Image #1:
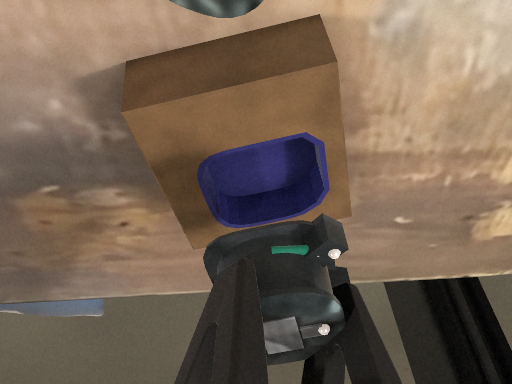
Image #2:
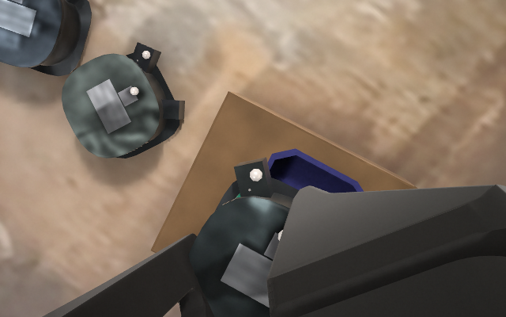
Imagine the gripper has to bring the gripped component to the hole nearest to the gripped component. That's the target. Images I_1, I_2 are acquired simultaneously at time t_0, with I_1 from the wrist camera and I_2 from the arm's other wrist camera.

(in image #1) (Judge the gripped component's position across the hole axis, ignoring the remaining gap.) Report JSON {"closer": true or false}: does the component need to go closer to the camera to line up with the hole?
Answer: {"closer": false}
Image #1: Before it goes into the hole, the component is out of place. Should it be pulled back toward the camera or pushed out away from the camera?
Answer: Pushed out
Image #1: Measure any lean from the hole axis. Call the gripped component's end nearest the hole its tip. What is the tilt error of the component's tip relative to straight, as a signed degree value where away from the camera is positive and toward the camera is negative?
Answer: +2°
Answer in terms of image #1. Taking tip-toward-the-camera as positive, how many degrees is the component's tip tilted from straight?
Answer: -2 degrees
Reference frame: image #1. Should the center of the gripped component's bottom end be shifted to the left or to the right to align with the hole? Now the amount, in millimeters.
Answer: Right, 0.4 mm
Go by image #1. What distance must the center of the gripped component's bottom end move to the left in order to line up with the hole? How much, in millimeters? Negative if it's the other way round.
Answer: -0.4
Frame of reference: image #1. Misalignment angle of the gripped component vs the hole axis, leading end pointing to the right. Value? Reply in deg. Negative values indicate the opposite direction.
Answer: 1
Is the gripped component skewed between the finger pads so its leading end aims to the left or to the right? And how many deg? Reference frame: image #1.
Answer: 0°
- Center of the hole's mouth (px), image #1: (266, 186)
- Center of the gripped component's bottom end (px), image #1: (277, 264)
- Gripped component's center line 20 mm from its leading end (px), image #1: (286, 330)
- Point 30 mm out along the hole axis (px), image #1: (278, 260)
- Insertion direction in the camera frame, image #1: [-0.11, -0.74, 0.66]
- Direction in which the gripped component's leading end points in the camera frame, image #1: [-0.09, -0.72, 0.69]
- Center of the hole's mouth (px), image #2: (304, 224)
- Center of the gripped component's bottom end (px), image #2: (276, 244)
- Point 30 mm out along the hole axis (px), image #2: (304, 252)
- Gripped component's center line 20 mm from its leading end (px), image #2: (268, 271)
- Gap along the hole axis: 36.6 mm
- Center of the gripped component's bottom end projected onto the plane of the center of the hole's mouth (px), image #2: (282, 212)
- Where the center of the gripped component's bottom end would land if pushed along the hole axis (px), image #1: (262, 169)
